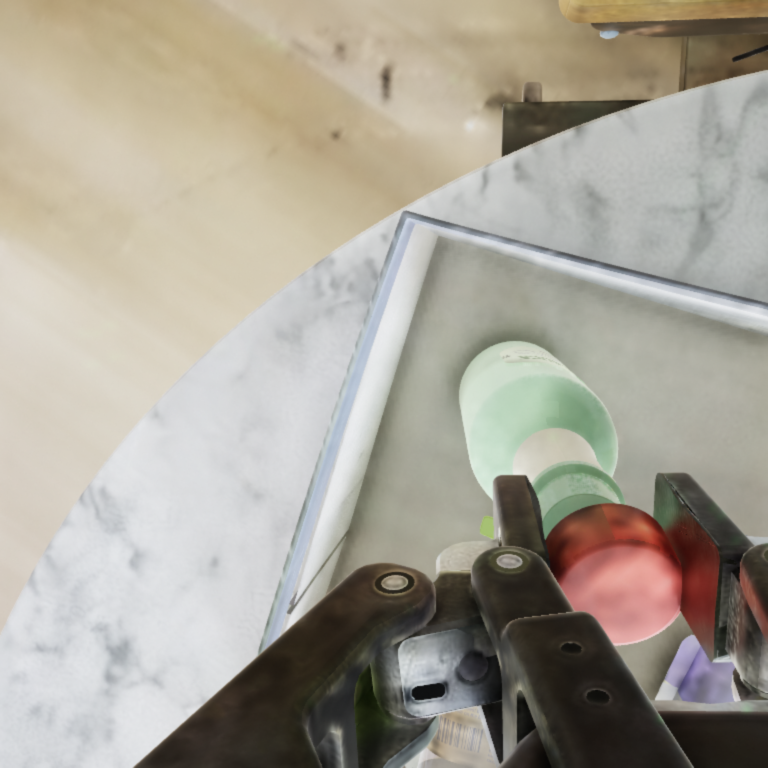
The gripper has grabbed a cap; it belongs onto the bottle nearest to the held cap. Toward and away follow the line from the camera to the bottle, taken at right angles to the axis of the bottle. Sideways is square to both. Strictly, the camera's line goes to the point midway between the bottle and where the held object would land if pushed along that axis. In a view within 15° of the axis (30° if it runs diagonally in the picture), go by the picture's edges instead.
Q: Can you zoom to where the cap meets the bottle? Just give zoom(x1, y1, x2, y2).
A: zoom(470, 460, 690, 680)
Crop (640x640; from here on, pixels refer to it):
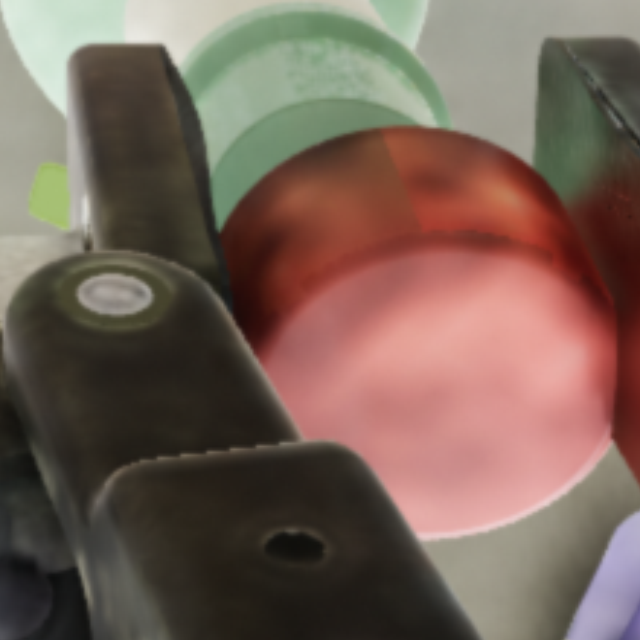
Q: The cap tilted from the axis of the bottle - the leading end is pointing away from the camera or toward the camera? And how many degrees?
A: Toward, 15 degrees
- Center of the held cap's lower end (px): [391, 277]
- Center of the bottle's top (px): [337, 229]
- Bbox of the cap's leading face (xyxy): [207, 124, 578, 421]
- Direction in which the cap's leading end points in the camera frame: [0.03, -0.39, 0.92]
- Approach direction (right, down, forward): [0.13, -0.14, 0.98]
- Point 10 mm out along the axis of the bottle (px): [355, 276]
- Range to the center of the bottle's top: 18.2 cm
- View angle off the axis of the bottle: 21 degrees
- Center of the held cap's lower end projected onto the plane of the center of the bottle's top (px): [367, 221]
